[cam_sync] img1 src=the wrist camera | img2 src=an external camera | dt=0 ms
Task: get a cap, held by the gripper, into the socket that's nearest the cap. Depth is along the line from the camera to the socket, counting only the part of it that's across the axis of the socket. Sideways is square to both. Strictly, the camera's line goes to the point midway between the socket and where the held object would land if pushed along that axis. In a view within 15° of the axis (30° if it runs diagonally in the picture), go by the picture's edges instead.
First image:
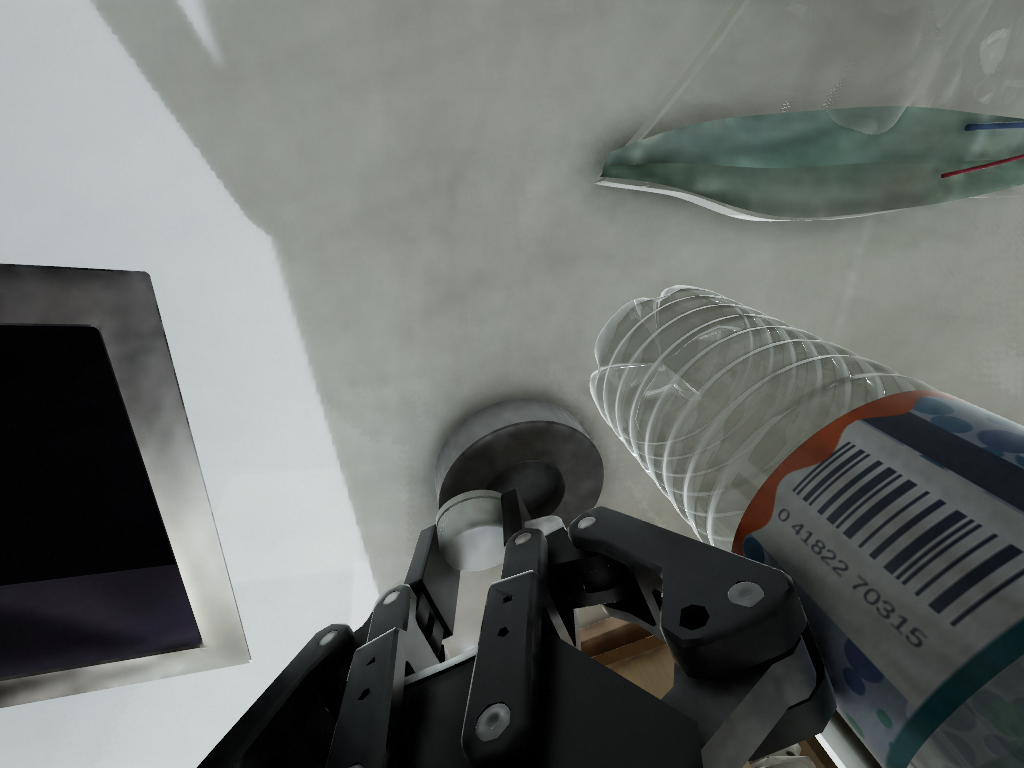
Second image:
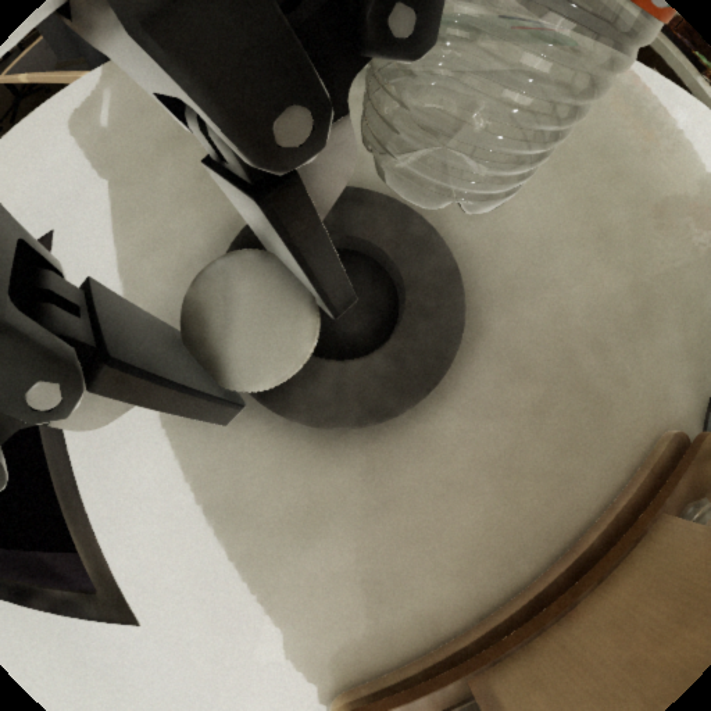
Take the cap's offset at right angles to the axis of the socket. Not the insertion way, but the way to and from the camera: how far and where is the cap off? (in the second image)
0.8 mm too close to the camera
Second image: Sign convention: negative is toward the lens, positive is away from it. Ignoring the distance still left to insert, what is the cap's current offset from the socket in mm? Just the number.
-0.8
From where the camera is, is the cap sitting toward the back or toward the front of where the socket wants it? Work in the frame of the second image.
front
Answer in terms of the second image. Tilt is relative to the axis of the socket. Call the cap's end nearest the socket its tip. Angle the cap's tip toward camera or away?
toward
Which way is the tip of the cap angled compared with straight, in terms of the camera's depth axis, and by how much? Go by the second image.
Away from the camera, 9.3°
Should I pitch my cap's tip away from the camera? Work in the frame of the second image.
No.
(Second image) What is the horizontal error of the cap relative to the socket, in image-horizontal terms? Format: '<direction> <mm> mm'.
left 21.9 mm
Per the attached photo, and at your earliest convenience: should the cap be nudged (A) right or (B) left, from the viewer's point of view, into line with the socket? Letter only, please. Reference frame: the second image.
A
